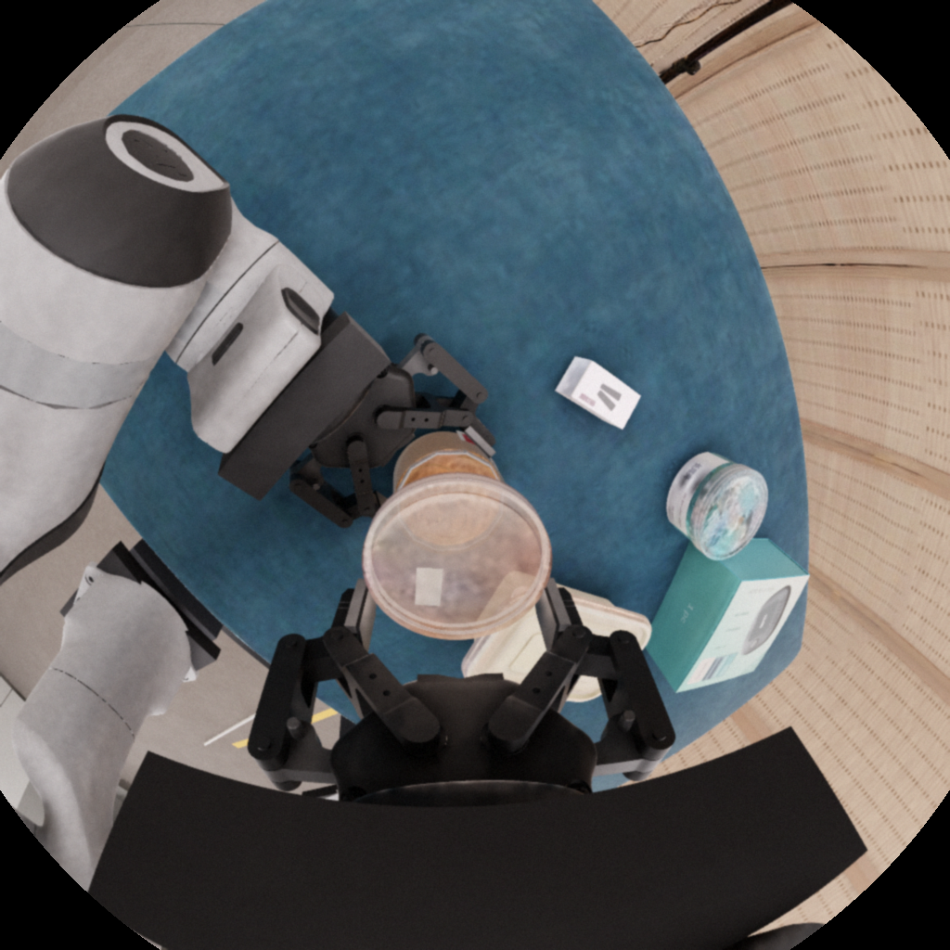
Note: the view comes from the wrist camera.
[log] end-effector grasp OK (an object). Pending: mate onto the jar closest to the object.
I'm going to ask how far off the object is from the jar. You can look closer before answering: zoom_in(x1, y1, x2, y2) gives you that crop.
zoom_in(280, 340, 680, 740)
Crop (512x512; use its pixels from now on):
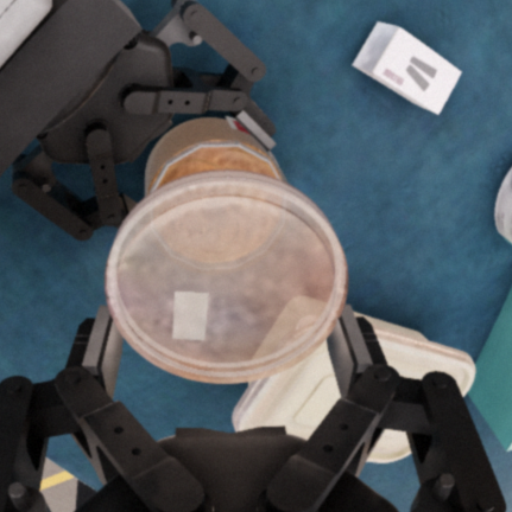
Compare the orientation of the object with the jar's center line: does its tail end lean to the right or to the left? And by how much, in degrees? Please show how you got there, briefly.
Leading end at (226,279)
10 mm back along its center line: (226,294)
If it were straight, that would be at (230,294)
The difference has a component of 3.0 px to the left
At about 2.85 px/mm, that's 3.0 / 2.85 = 1.1 mm
Its tail end leans asin(1.1 / 10) = 6° that way, so its leading end points to the right
So: 6° left
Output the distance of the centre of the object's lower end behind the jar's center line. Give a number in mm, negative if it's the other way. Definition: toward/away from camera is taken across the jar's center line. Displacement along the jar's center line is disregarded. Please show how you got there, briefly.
Leading end at (226,279), jar at (219,210)
Gap along the axis ≈ 98.5 mm
Pushed straight on, it lands at (202,182)
Its miss has a component of 30.7 px toward the viewer
Scale that way ≈ 1.66 px/mm
Offset = 30.7 / 1.66 = 18.5 mm
So: -18.5
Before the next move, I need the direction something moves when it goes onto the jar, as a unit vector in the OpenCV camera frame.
[-0.17, -0.34, 0.92]
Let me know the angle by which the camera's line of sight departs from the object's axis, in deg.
33
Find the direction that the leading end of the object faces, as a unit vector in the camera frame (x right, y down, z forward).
[-0.06, -0.35, 0.93]
